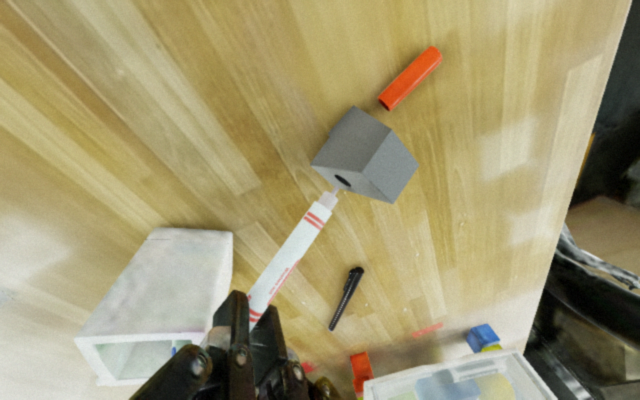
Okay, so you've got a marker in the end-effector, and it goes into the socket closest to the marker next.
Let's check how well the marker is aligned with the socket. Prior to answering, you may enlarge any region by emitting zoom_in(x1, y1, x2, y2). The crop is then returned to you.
zoom_in(280, 150, 380, 250)
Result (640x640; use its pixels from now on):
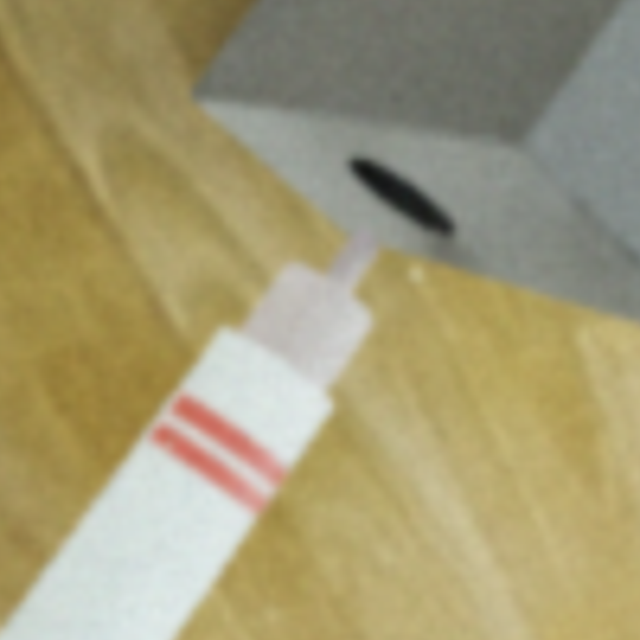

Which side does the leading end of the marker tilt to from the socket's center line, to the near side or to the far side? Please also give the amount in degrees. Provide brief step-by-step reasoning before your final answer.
If it were straight, the marker would be seen about 79° from end-on
It's seen about 76° from end-on
Its tail end leans 79 - 76 = 3° to the near side, so its leading end points to the far side
Final answer: Far side, 3°

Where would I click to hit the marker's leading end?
(372, 233)

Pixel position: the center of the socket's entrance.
(401, 196)

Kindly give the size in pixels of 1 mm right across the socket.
9.7

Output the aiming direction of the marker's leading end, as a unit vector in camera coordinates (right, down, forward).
[0.58, -0.80, 0.15]

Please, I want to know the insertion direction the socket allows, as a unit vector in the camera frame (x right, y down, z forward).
[0.58, -0.81, 0.10]

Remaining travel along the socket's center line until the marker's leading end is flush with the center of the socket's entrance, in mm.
4.3 mm

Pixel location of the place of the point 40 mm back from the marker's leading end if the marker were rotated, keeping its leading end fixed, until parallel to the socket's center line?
(149, 548)

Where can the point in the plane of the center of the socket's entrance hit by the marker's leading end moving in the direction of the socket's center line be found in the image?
(395, 200)
